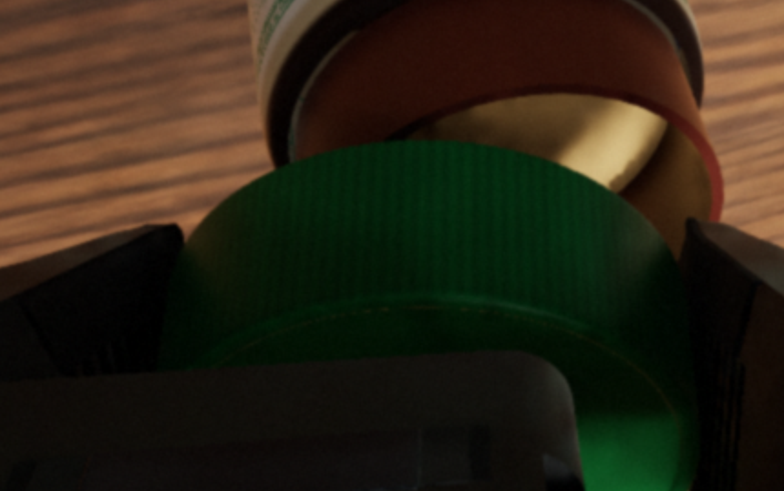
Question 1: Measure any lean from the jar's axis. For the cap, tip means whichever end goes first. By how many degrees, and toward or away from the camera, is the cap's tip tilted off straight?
4 degrees, away from the camera.

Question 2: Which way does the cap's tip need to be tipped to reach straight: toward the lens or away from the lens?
Toward the lens, by 4°.

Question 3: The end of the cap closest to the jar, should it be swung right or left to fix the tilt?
It should be swung left.

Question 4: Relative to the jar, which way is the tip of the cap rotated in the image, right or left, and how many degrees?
Right, 9 degrees

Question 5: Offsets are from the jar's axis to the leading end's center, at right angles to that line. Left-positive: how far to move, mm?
-14.7 mm

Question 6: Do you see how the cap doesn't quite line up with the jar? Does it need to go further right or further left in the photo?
It needs to go further right.

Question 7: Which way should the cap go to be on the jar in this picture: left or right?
right

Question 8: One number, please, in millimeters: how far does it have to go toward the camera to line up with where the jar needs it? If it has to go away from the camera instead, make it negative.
-3.2 mm

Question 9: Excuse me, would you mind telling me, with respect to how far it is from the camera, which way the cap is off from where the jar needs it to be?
Too near the camera

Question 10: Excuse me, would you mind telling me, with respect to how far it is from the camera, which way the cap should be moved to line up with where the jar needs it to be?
Farther from the camera
